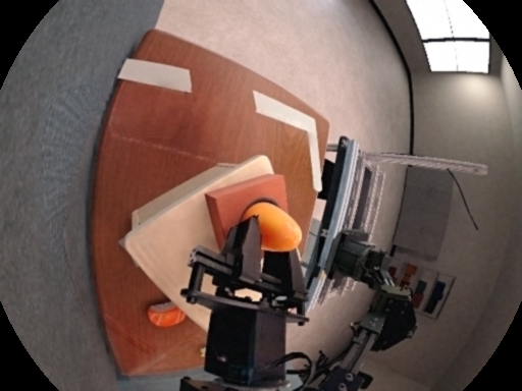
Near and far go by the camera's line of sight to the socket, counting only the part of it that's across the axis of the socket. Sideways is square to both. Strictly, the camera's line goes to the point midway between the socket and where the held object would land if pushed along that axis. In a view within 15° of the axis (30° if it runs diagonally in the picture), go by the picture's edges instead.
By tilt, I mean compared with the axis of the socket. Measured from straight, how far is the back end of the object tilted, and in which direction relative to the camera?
9°, toward the camera
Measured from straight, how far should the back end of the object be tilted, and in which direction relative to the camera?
9°, away from the camera
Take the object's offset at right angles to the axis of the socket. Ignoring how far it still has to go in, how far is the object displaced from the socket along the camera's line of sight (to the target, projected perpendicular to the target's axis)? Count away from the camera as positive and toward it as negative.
-3.1 mm
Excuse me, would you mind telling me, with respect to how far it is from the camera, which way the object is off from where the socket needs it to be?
Too near the camera
